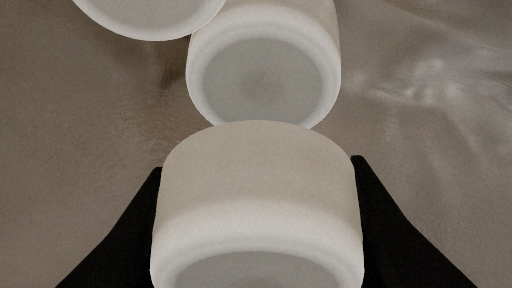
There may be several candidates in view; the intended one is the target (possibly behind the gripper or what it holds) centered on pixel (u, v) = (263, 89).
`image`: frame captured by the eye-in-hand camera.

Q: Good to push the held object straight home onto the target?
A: No. Tilt the held object's rear end 6° to the near side, pivoting on its leading end. Then guide it straight on.
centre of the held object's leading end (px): (258, 184)
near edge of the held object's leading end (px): (261, 120)
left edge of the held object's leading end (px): (161, 181)
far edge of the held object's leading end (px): (255, 233)
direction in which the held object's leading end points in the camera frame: [0.01, -0.77, 0.64]

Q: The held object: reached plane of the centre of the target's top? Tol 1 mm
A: no
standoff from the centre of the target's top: 42.3 mm
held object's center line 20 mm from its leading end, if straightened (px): (255, 243)
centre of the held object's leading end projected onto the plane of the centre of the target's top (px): (262, 89)
